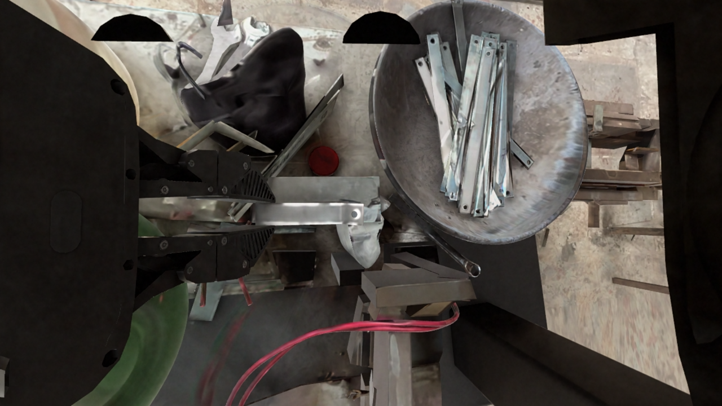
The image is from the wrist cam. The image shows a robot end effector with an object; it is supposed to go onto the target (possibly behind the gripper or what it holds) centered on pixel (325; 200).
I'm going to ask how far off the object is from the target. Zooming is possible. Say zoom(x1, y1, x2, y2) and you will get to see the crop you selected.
zoom(140, 80, 400, 340)
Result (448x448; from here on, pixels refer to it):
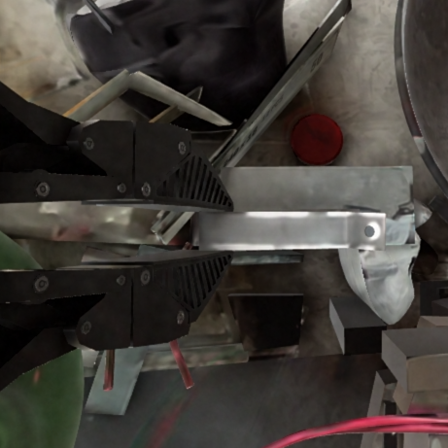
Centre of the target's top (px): (319, 206)
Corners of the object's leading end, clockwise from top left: (204, 208), (359, 209), (358, 237), (204, 240)
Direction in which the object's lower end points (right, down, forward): [-0.35, -0.04, 0.94]
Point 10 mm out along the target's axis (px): (320, 205)

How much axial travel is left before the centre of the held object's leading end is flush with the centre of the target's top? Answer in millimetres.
Unclear when looking along the axis: about 0 to 26 mm. A side view would settle it.
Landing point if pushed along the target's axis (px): (287, 224)

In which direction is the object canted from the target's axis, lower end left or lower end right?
Left

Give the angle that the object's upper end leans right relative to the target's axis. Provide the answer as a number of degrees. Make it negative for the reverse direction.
10

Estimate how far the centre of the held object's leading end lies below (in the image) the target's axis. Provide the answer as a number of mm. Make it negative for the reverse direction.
11.9

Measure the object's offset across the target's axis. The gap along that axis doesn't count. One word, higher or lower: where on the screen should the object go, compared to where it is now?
higher

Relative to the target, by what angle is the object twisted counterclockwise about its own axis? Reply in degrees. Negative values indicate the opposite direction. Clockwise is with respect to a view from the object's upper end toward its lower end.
-1

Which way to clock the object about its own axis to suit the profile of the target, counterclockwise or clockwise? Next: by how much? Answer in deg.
Counterclockwise, 1 degree

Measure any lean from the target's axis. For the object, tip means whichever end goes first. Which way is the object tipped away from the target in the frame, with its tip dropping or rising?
rising

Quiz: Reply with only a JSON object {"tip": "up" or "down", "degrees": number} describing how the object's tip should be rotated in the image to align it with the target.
{"tip": "down", "degrees": 7}
